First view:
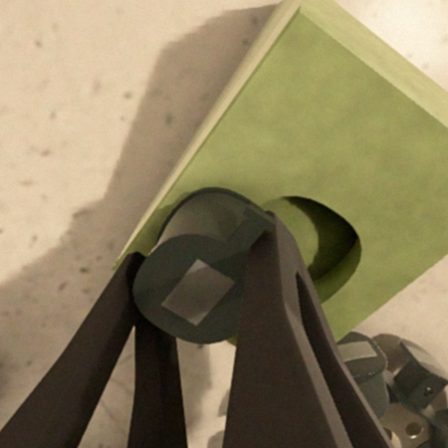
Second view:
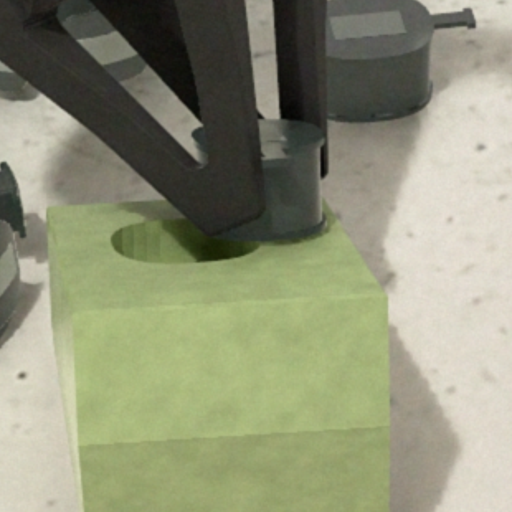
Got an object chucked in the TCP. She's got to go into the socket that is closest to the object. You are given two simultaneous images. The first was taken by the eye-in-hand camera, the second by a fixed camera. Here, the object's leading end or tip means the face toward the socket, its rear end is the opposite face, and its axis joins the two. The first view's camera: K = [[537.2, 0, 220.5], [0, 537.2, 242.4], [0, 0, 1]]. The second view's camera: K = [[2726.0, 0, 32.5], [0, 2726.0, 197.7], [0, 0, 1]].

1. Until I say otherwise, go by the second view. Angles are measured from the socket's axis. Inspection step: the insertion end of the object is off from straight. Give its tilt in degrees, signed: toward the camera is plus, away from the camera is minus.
2°
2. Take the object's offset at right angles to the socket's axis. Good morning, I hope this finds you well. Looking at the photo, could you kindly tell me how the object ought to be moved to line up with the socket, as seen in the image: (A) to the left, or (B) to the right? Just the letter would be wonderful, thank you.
A
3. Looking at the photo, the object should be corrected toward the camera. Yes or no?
Yes
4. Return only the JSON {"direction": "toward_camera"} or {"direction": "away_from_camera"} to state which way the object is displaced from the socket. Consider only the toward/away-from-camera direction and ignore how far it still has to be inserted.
{"direction": "away_from_camera"}
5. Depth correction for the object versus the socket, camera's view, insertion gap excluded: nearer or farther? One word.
nearer
